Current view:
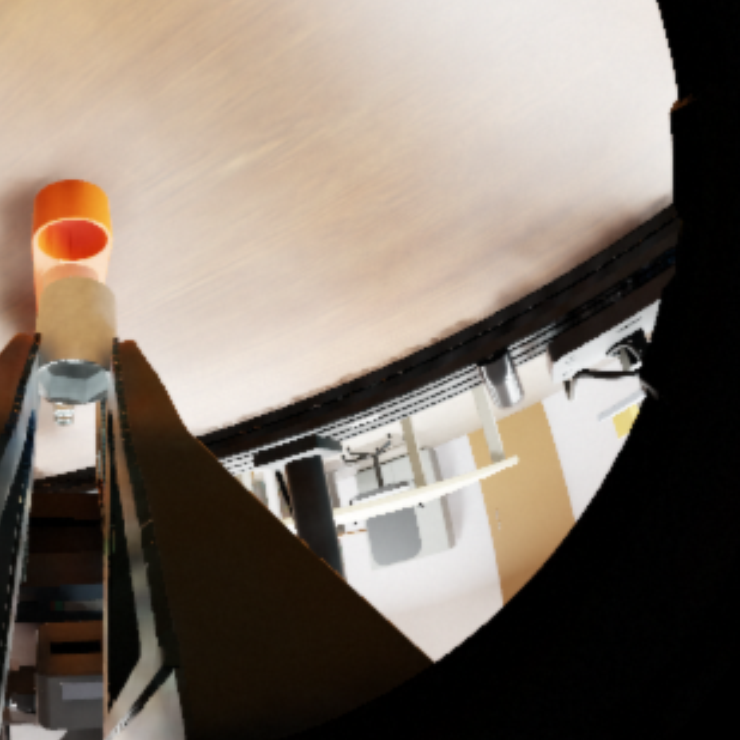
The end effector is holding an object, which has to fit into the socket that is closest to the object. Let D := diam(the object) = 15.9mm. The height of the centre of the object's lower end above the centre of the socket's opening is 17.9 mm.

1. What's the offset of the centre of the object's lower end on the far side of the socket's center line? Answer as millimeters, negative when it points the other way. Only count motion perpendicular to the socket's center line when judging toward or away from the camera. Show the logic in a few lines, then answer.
Leading end at (77, 301), socket at (72, 241)
Gap along the axis ≈ 17.9 mm
Pushed straight in, it lands at (75, 232)
Its miss has a component of 8.8 px closer to the camera
Scale that way ≈ 2.6 px/mm
Offset = 8.8 / 2.6 = 3.4 mm
=> -3.4

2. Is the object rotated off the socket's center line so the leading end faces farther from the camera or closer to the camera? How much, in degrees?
farther, 14°

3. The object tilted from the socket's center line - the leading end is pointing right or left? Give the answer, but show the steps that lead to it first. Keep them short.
Leading end at (77, 301)
20 mm back along its center line: (74, 381)
If it were straight, that would be at (81, 393)
The difference has a component of 6.5 px left
At about 5.42 px/mm, that's 6.5 / 5.42 = 1.2 mm
Its rear end leans asin(1.2 / 20) = 3° that way, so its leading end points right
=> right

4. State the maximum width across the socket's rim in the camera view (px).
69 px

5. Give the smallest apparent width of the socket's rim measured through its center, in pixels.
40 px

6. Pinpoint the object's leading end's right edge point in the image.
(116, 301)

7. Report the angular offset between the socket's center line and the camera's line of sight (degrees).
54°

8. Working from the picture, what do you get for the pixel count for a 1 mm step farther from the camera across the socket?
2.5

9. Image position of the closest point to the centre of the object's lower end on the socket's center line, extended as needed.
(74, 309)
